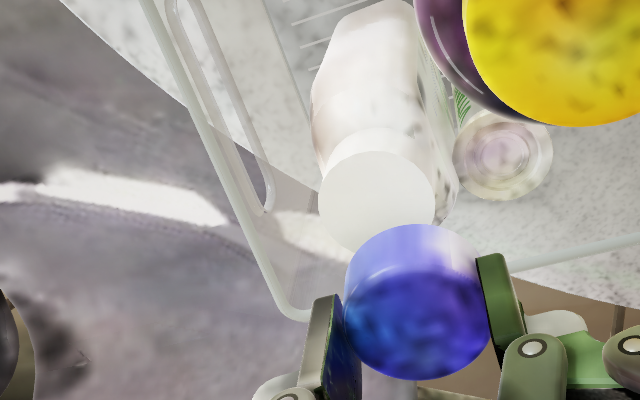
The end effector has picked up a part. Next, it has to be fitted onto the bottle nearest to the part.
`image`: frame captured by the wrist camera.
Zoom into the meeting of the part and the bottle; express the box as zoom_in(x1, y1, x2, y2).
zoom_in(250, 50, 600, 400)
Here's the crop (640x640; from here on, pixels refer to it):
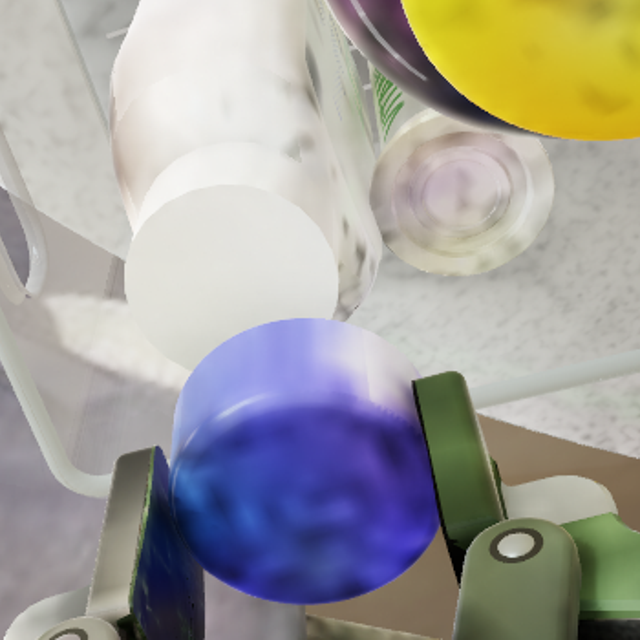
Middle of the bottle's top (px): [231, 286]
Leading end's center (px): [302, 427]
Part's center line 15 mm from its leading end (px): [307, 497]
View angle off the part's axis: 40°
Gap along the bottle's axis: 29.4 mm
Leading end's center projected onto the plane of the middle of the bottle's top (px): [300, 326]
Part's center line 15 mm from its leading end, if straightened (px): [303, 489]

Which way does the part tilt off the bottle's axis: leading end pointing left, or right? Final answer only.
Left

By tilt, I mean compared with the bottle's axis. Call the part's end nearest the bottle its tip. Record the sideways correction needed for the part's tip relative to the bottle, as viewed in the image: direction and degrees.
Right, 2°

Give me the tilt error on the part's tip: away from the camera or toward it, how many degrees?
Toward the camera, 5°

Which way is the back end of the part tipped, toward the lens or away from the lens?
Away from the lens

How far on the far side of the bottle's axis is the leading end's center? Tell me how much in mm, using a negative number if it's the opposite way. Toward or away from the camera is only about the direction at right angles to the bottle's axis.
+7.3

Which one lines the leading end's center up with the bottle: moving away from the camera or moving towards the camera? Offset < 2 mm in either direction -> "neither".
Towards
